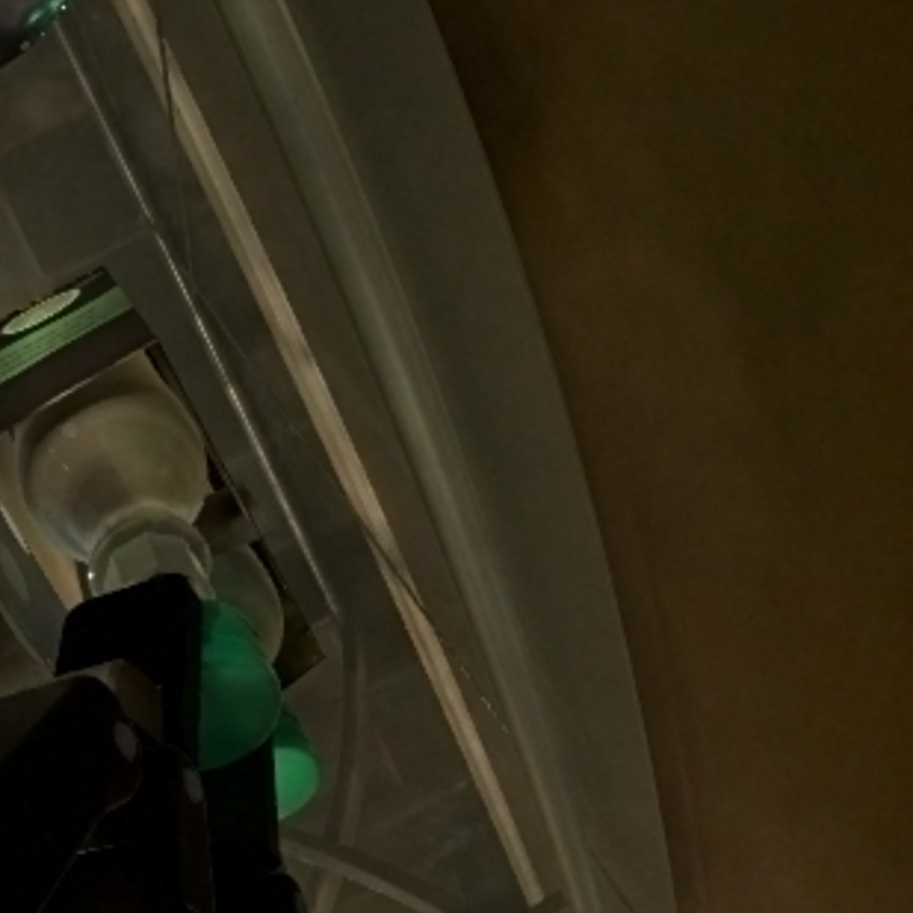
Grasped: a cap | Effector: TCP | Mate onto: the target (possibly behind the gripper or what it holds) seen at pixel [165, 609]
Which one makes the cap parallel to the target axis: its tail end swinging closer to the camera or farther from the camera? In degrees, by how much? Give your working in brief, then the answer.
Leading end at (184, 656)
10 mm back along its center line: (198, 693)
If it were straight, that would be at (198, 689)
The difference has a component of 3.1 px farther from the camera
At about 4.65 px/mm, that's 3.1 / 4.65 = 0.7 mm
Its tail end leans asin(0.7 / 10) = 4° that way, so its leading end points closer to the camera
Answer: 4 degrees closer

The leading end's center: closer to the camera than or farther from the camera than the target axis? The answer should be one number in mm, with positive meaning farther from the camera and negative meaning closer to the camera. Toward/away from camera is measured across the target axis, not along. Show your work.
Leading end at (184, 656), target at (165, 609)
Gap along the axis ≈ 22.6 mm
Pushed straight on, it lands at (158, 590)
Its miss has a component of 20.6 px closer to the camera
Scale that way ≈ 4.28 px/mm
Offset = 20.6 / 4.28 = 4.8 mm
Answer: -4.8
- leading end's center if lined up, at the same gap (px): (192, 676)
